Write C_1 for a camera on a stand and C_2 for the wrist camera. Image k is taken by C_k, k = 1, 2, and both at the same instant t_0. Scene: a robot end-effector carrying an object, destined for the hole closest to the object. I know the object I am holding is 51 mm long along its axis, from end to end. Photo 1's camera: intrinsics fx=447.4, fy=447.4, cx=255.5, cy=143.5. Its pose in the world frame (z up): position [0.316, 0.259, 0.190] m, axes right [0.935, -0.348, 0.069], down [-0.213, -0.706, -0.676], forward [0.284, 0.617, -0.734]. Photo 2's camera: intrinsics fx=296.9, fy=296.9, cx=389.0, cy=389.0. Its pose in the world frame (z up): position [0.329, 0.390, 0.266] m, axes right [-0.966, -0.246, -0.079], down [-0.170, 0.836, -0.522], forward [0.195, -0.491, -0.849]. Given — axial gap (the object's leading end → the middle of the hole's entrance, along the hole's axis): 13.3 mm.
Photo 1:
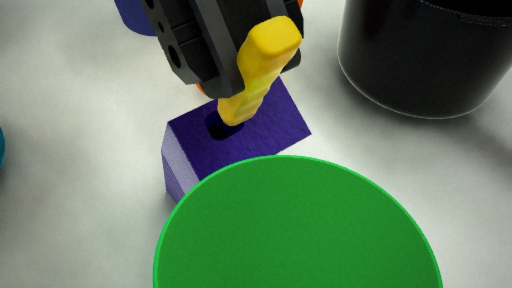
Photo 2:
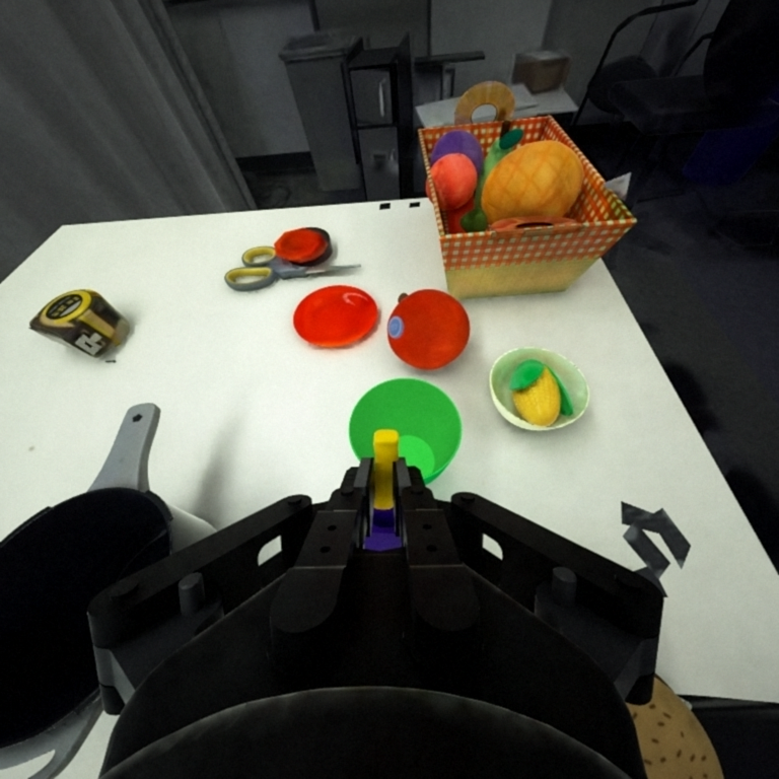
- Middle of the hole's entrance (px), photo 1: (224, 122)
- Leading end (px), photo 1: (235, 111)
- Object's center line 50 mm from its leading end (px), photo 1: (275, 34)
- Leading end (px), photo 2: (383, 503)
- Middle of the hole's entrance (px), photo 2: (384, 519)
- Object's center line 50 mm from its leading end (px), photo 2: (385, 437)
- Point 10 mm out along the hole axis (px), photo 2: (385, 507)
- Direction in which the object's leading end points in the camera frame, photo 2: [-0.04, 0.85, 0.53]
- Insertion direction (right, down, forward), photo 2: [-0.06, 0.89, 0.45]
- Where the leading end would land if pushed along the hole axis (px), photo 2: (382, 519)
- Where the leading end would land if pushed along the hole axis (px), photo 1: (228, 120)
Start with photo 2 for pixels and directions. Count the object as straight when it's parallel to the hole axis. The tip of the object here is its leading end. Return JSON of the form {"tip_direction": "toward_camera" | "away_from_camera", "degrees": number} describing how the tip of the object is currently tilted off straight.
{"tip_direction": "away_from_camera", "degrees": 5}
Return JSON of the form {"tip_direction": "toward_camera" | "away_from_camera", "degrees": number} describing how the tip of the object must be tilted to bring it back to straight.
{"tip_direction": "toward_camera", "degrees": 5}
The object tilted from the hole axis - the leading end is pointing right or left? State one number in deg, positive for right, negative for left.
+1
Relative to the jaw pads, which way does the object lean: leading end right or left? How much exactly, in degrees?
Left, 3°
